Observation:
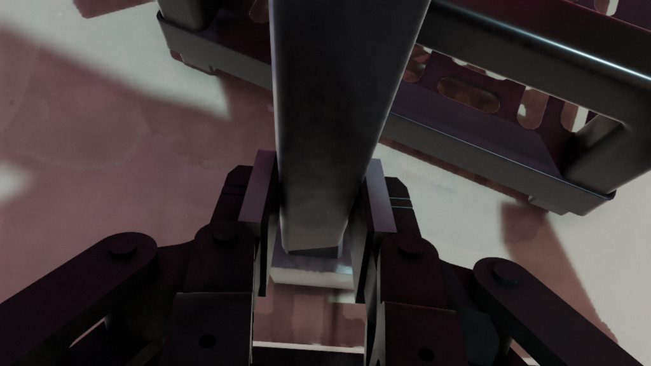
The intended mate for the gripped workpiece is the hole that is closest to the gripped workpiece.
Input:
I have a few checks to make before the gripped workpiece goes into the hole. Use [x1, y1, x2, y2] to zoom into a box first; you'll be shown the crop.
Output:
[240, 160, 410, 330]
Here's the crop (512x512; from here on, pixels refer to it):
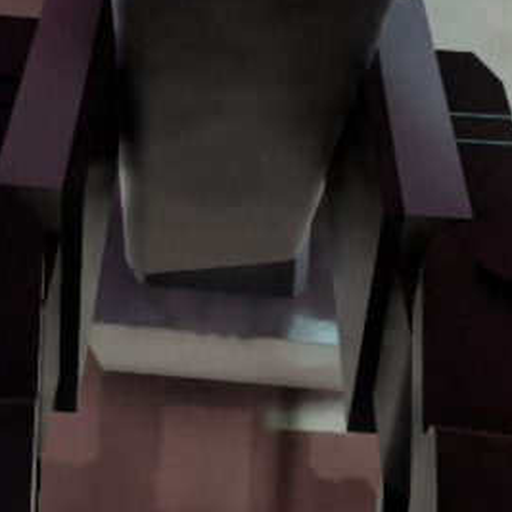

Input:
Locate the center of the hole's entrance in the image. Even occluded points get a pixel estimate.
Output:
[226, 206]

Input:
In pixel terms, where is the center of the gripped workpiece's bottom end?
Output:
[207, 184]

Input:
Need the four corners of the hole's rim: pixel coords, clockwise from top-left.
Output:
[149, 116], [317, 131], [305, 299], [130, 283]

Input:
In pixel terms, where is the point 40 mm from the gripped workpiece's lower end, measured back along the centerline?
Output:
[224, 57]

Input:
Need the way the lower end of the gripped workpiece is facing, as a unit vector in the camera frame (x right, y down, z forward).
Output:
[-0.07, 0.38, 0.92]

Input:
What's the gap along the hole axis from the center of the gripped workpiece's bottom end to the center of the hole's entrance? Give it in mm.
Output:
Can't tell exactly when looking along the axis: roughly 3 to 23 mm. A look from the side would help.

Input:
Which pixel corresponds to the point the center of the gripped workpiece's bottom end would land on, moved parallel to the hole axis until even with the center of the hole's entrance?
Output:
[206, 203]

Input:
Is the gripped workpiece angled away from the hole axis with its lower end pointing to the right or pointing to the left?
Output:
left

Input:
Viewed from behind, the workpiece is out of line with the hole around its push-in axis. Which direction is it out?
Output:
Counterclockwise

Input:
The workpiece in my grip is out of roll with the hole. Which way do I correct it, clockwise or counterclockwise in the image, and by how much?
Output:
Clockwise, by 11°.

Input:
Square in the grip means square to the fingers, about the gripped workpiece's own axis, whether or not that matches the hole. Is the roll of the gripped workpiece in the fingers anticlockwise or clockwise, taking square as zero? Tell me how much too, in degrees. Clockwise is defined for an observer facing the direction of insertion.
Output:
anticlockwise, 9°

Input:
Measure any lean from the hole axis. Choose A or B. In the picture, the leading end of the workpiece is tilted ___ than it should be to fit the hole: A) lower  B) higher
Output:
A

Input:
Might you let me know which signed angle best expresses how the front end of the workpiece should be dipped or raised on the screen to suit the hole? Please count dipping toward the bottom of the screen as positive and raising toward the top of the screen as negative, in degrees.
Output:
-4°

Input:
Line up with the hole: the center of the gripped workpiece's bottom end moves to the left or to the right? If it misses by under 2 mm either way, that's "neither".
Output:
right
